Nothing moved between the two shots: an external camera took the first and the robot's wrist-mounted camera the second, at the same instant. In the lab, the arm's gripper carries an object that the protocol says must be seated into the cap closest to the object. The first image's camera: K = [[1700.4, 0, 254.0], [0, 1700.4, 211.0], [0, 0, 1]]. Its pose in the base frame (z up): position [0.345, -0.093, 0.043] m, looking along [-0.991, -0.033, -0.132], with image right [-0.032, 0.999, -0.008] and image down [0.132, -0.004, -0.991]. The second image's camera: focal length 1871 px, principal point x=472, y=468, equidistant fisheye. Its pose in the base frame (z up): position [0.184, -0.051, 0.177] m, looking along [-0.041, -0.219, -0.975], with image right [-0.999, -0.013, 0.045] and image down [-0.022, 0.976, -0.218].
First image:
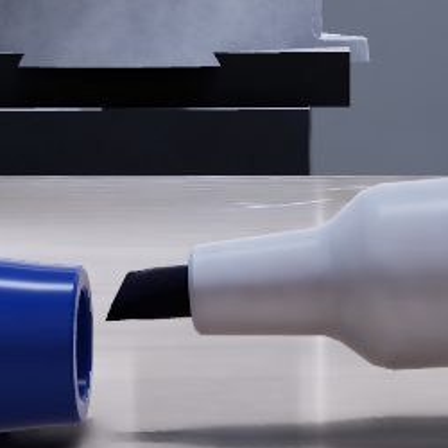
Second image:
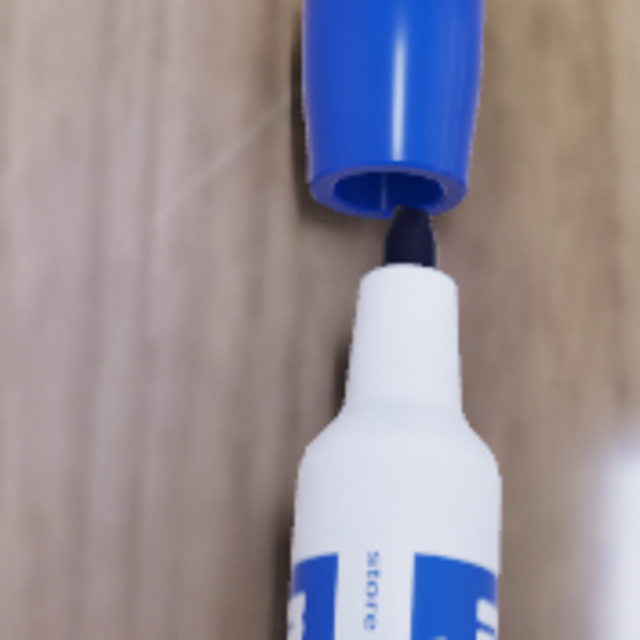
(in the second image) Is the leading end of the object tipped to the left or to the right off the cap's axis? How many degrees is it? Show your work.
Leading end at x=406, y=199
30 mm back along its center line: x=391, y=509
If it were straight, that would be at x=399, y=515
The difference has a component of 8.2 px to the left
At about 11.2 px/mm, that's 8.2 / 11.2 = 0.7 mm
Its back end leans asin(0.7 / 30) = 1° that way, so its leading end points to the right
So: Right, 1°
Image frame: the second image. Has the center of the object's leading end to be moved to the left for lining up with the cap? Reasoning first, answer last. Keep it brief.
Leading end at x=406, y=199, cap at x=388, y=193
Gap along the axis ≈ 1.9 mm
Pushed straight in, it lands at x=407, y=180
Its miss has a component of 18.8 px to the right
Scale that way ≈ 10.51 px/mm
Offset = 18.8 / 10.51 = 1.8 mm
So: Yes
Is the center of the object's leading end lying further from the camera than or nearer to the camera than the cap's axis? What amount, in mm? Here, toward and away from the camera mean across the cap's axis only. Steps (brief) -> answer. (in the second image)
The second image: leading end at x=406, y=199, cap at x=388, y=193
The first image: leading end at x=105, y=305, cap at x=83, y=344
Let g be the gap along the axis, d the offset away from the second image's camera, and s the offset to the right in the second image
s ≈ 1.8 mm
In the second image it looks 0.6 mm out along the axis: 0.93 g + 0.36 d = 0.6
In the first image it looks -3.8 mm across the axis (down is positive): 0.98 d - 0.21 s = -3.8
Solving: g = 2.0 mm, d = -3.5 mm
So: Nearer, 3.5 mm
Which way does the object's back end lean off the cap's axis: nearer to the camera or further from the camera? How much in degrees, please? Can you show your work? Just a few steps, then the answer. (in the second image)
If it were straight, the object would be seen about 69° from end-on
It's seen about 65° from end-on
Its back end leans 69 - 65 = 4° nearer to the camera, so its leading end points further from the camera
So: Nearer, 4°
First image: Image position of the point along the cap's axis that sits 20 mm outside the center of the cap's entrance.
x=291, y=344
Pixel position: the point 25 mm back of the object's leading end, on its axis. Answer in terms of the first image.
x=363, y=287
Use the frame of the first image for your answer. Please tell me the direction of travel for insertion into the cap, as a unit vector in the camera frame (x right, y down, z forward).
[-1.00, 0.00, 0.03]
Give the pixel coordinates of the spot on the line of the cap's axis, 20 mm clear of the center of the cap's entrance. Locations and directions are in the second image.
x=382, y=395
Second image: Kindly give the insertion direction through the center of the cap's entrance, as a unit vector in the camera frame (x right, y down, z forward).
[0.01, -0.98, 0.22]
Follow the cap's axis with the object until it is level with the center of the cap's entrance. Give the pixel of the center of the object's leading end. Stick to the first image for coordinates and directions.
x=85, y=305
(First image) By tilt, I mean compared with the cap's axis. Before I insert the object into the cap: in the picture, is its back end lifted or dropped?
Lifted
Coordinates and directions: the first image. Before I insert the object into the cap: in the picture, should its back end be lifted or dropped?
Dropped
